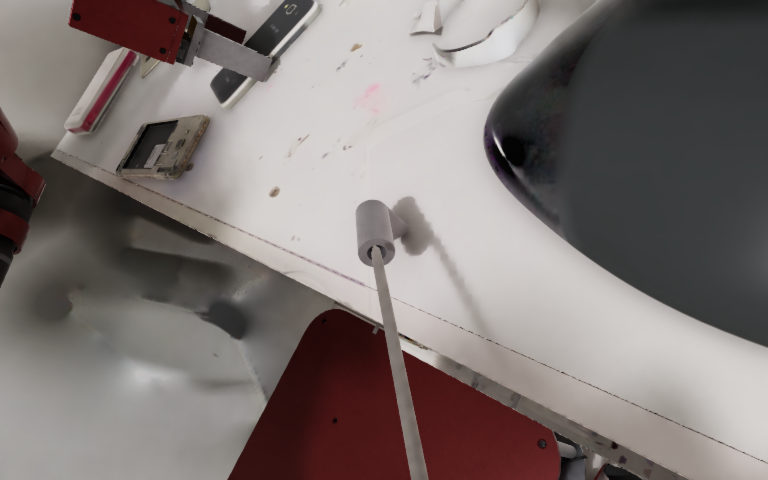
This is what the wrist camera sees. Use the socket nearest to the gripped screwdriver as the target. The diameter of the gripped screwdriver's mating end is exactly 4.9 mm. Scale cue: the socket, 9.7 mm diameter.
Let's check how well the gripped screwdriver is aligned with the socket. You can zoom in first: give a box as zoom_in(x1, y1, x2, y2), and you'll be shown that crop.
zoom_in(320, 190, 420, 290)
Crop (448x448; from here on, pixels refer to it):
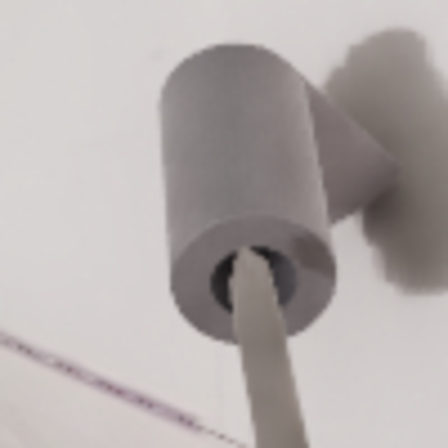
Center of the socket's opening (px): [254, 282]
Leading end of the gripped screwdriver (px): [244, 248]
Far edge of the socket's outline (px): [258, 316]
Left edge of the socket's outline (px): [210, 287]
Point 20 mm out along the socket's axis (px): [269, 404]
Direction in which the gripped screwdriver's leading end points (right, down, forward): [-0.14, -0.63, 0.76]
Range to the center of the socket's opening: 21.5 cm
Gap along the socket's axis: 5.8 mm
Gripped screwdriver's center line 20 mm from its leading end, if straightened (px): [259, 373]
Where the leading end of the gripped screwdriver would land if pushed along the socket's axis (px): [240, 216]
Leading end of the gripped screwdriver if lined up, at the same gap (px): [258, 315]
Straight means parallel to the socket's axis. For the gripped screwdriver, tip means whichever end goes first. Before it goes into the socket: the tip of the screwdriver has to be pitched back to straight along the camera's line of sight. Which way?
Away from the lens
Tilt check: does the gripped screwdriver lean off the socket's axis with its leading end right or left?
Left
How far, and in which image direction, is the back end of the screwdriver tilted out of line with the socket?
2.7° to the right
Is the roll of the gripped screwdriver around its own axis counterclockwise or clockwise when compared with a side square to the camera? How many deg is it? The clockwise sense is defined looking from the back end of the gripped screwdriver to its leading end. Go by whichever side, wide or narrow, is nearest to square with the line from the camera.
Can't tell exactly from this view: somewhere between 39.0° clockwise and 9.0° clockwise. I'd look again from closer, or from another side.
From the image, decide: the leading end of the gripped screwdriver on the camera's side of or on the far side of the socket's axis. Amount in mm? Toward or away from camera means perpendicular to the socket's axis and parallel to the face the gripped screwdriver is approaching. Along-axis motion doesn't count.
Camera's side, 9.2 mm
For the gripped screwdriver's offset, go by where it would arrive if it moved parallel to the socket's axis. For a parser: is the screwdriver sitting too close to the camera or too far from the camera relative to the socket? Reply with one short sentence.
It is too close to the camera.
